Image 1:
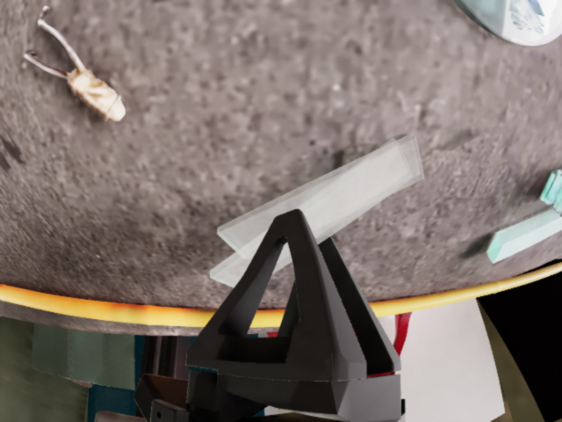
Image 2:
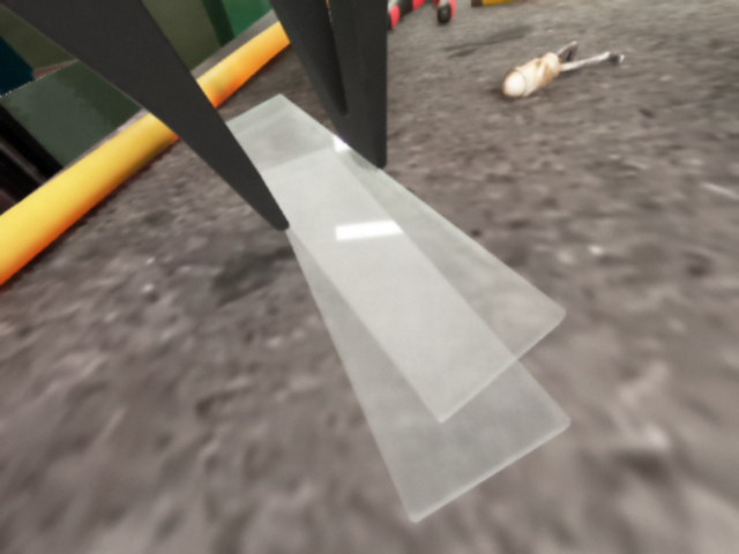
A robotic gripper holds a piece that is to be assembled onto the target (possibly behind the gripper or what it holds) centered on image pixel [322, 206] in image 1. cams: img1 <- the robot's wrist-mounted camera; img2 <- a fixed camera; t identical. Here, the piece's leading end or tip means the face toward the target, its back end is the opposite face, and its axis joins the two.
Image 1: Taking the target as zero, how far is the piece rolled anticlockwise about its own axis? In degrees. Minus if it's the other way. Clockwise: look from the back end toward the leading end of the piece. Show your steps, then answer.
Across its leading end, its midline runs from (226, 278) to (401, 155)
Matched to the target, that would run from (216, 273) to (405, 167)
So it's rolled about 9° anticlockwise
Answer: 9
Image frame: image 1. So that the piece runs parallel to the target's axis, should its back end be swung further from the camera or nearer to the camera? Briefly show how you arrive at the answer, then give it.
Leading end at (306, 223)
10 mm back along its center line: (312, 238)
If it were straight, that would be at (310, 238)
The difference has a component of 0.9 px further from the camera
At about 1.34 px/mm, that's 0.9 / 1.34 = 0.7 mm
Its back end leans asin(0.7 / 10) = 4° that way, so its leading end points nearer to the camera
Answer: Nearer
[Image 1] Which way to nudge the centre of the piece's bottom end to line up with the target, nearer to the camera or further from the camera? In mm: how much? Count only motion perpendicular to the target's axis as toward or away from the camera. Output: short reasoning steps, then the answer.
Image 1: leading end at (306, 223), target at (322, 206)
Image 2: leading end at (331, 200), target at (349, 242)
Let g be the gap along the axis, d the offset away from image 1's camera, and s the offset to the right in image 1
s ≈ -10.1 mm
In image 1 it looks 6.4 mm out along the axis: 0.68 g + 0.73 d + 0.04 s = 6.4
In image 2 it looks -1.6 mm across the axis (right is positive): -1.0 d - 0.03 s = -1.6
Solving: g = 8.0 mm, d = 1.9 mm
Answer: 1.9 mm nearer
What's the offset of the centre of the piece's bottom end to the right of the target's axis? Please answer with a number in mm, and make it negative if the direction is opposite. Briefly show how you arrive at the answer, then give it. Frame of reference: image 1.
Leading end at (306, 223), target at (322, 206)
Gap along the axis ≈ 7.8 mm
Pushed straight on, it lands at (304, 213)
Its miss has a component of 19.0 px to the left
Scale that way ≈ 1.87 px/mm
Offset = 19.0 / 1.87 = 10.2 mm
Answer: -10.2
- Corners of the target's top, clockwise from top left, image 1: (215, 233), (416, 136), (425, 179), (245, 260)
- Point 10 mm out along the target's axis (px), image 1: (326, 219)
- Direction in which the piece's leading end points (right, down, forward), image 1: [-0.24, -0.67, 0.70]
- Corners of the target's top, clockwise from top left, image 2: (258, 171), (329, 146), (578, 422), (409, 527)
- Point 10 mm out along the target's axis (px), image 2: (341, 213)
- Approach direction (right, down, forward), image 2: [0.15, 0.65, 0.75]
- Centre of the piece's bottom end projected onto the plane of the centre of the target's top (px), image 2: (338, 222)
